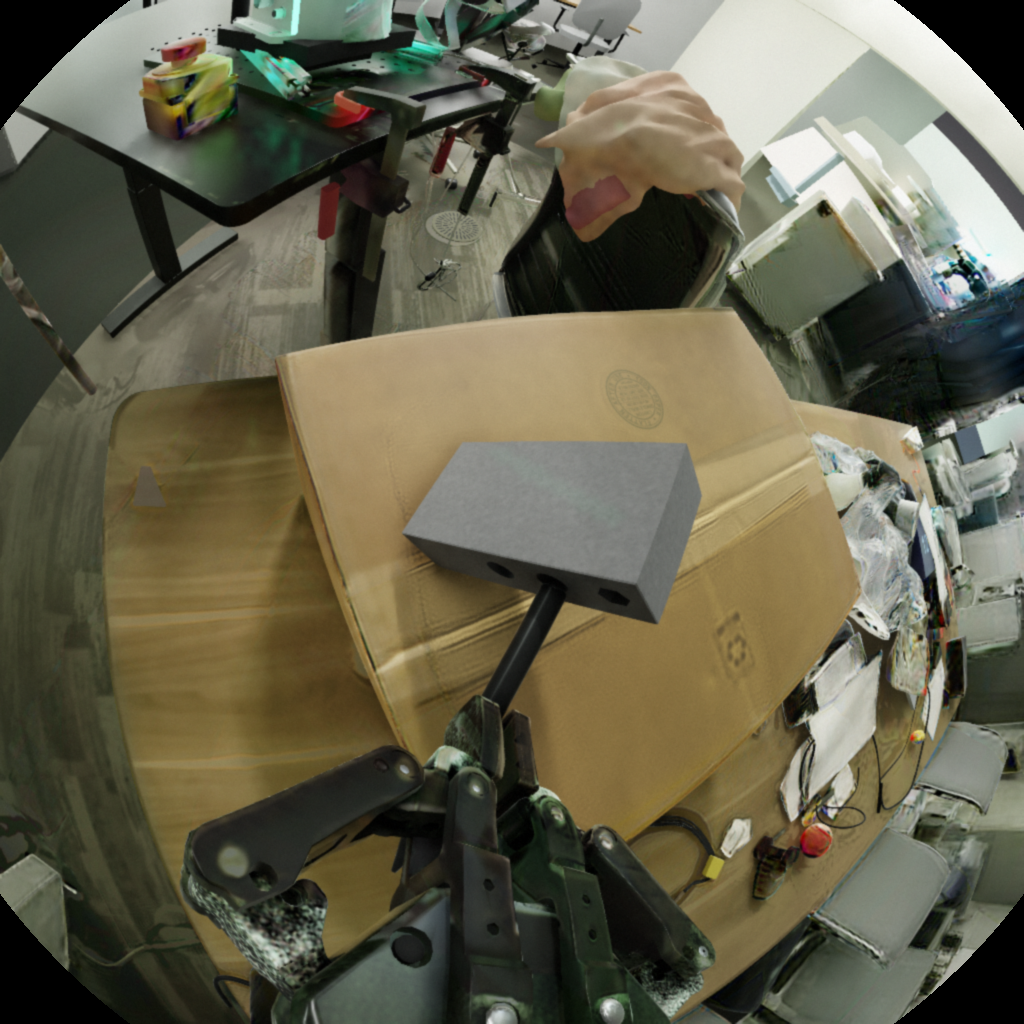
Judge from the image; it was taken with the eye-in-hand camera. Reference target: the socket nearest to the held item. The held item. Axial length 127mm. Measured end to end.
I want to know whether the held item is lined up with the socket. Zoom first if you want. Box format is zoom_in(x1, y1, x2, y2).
zoom_in(480, 550, 630, 700)
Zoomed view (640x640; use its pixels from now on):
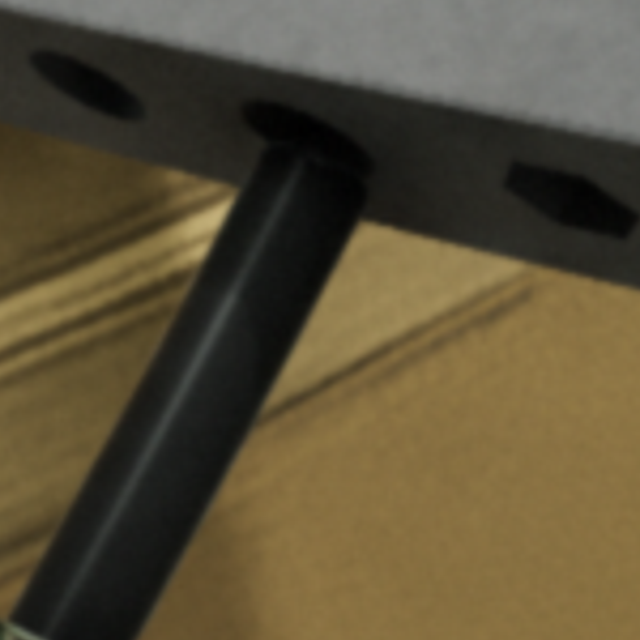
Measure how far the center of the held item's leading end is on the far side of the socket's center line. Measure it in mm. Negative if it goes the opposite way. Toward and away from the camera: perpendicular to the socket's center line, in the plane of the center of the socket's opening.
+1.6
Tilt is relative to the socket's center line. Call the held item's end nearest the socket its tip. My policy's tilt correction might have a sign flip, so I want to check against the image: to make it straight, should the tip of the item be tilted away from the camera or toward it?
The tip should be tilted away from the camera.
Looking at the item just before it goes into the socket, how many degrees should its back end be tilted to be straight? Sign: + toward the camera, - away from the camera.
+3°
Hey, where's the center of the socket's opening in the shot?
[307, 140]
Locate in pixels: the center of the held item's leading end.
[322, 162]
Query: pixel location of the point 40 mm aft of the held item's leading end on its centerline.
[108, 567]
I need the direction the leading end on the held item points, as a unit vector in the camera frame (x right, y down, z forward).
[0.47, -0.81, 0.34]
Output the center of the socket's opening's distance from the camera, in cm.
16.5 cm
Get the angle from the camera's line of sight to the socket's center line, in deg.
72°
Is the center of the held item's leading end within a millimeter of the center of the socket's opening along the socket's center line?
Yes
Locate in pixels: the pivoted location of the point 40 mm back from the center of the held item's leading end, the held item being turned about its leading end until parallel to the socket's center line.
[114, 569]
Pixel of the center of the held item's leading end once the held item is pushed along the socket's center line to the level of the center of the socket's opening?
[325, 155]
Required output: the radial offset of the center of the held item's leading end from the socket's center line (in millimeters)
2.6 mm
